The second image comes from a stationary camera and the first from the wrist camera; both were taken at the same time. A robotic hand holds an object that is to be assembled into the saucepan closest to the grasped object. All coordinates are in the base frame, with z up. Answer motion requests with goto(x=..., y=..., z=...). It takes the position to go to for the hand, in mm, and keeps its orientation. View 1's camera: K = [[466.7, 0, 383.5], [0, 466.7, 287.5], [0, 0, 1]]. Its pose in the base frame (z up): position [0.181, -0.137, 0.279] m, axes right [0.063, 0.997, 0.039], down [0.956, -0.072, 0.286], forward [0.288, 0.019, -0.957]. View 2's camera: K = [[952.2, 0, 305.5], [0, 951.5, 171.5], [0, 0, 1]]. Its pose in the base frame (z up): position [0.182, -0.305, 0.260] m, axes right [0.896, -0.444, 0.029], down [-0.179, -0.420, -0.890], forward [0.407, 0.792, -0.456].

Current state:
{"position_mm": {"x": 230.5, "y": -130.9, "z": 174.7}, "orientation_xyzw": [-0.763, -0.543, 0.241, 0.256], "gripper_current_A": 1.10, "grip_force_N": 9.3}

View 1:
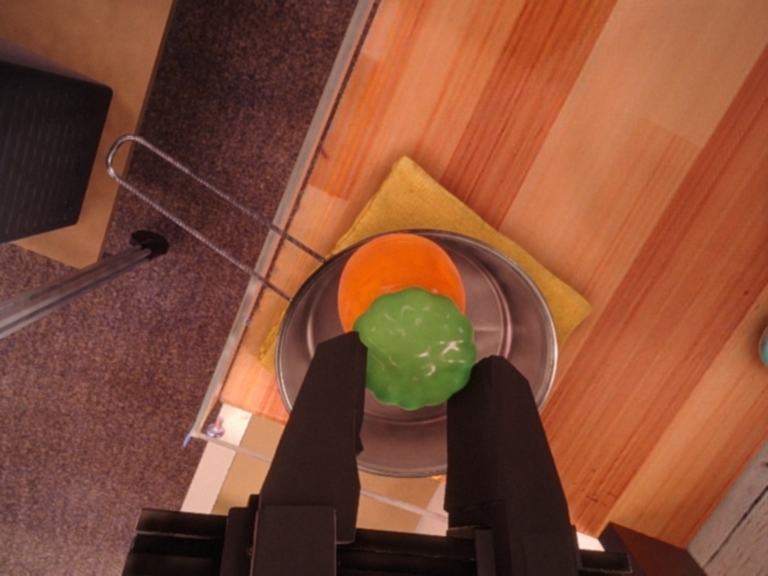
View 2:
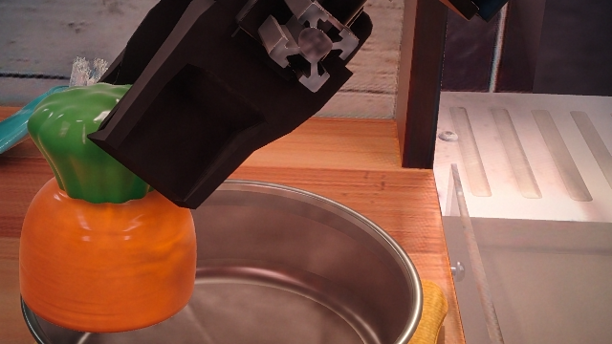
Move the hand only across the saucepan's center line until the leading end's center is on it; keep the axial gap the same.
goto(x=260.6, y=-125.7, z=174.7)
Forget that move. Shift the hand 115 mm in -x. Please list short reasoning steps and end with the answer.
Now at {"x": 230.5, "y": -130.9, "z": 174.7}
Move by {"x": -115.0, "y": 0.0, "z": 0.0}
x: 230.5 - 115.0 = 115.5
y: -130.9 + 0.0 = -130.9
z: 174.7 + 0.0 = 174.7
Final answer: goto(x=115.5, y=-130.9, z=174.7)
